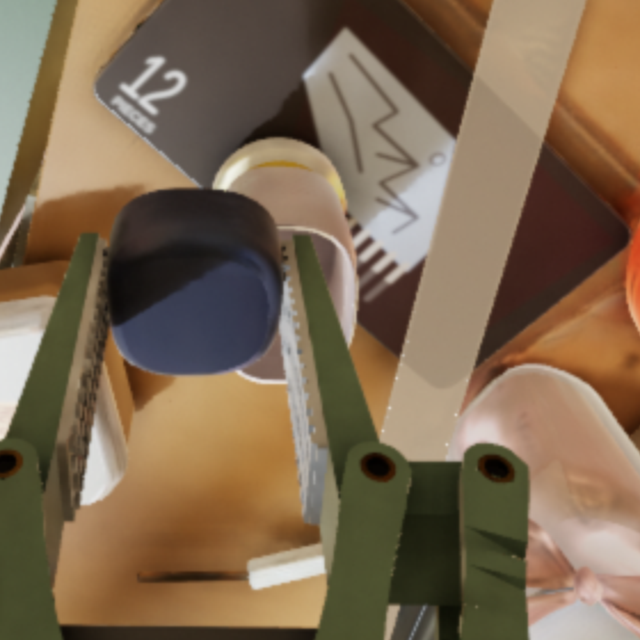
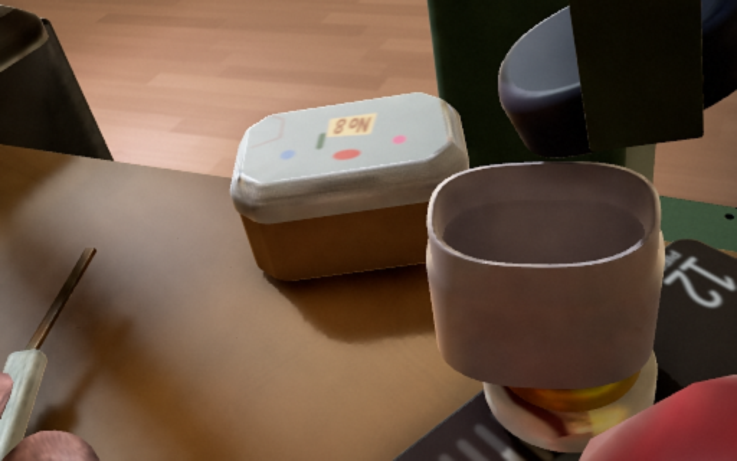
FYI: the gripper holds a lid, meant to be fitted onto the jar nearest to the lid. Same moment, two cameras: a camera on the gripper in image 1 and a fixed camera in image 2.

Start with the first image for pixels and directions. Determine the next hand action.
Swing the lid's back end 23.9° toward the camera, pivoting on its leading end. Move the lid 26 mm right and 25 mm away from the camera. Then slide it straight on.
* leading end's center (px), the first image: [195, 263]
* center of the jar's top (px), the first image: [289, 306]
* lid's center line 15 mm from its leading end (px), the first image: [195, 311]
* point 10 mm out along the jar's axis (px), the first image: [291, 325]
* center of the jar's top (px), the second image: [539, 210]
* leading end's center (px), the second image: [636, 83]
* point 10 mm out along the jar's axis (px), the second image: [538, 177]
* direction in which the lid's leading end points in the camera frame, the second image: [0.55, 0.67, 0.50]
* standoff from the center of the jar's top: 18 mm
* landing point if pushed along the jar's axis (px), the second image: [632, 143]
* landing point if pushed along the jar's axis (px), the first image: [197, 233]

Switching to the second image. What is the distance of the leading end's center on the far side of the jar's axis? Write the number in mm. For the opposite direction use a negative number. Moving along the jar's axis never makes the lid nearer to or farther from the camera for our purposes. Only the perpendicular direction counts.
28
